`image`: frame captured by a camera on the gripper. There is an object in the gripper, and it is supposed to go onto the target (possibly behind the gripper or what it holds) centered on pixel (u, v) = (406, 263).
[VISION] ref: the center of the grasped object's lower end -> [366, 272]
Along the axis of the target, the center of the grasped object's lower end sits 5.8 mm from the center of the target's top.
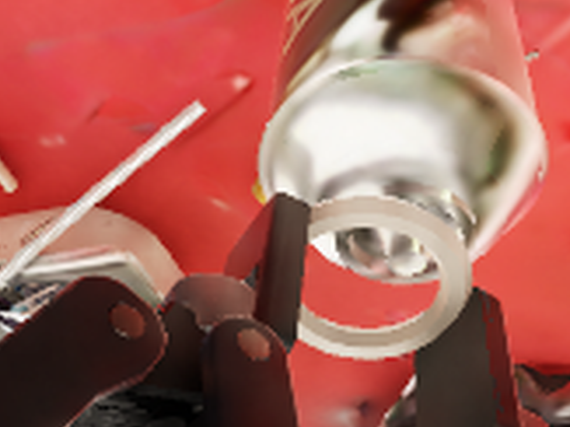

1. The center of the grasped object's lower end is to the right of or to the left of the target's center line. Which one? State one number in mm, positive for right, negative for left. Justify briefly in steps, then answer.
Leading end at [366, 272], target at [406, 263]
Gap along the axis ≈ 5.8 mm
Pushed straight on, it lands at [366, 249]
Its miss has a component of 39.3 px left
Scale that way ≈ 4.94 px/mm
Offset = 39.3 / 4.94 = 8.0 mm
Answer: -8.0

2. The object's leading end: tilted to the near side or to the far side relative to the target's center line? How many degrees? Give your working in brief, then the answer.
If it were straight, the object would be seen about 52° from end-on
It's seen about 42° from end-on
Its back end leans 52 - 42 = 10° to the near side, so its leading end points to the far side
Answer: far side, 10°

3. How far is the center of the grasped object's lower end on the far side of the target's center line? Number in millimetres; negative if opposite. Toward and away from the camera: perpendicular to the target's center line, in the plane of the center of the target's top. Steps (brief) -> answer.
Leading end at [366, 272], target at [406, 263]
Gap along the axis ≈ 5.8 mm
Pushed straight on, it lands at [366, 249]
Its miss has a component of 13.6 px to the near side
Scale that way ≈ 3.07 px/mm
Offset = 13.6 / 3.07 = 4.4 mm
Answer: -4.4

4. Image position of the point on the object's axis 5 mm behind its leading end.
[366, 289]

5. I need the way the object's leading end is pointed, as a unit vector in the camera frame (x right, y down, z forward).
[0.02, -0.45, 0.89]

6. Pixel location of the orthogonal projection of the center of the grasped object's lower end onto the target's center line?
[406, 285]

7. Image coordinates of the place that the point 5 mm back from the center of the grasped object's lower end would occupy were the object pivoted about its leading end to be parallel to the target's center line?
[366, 292]
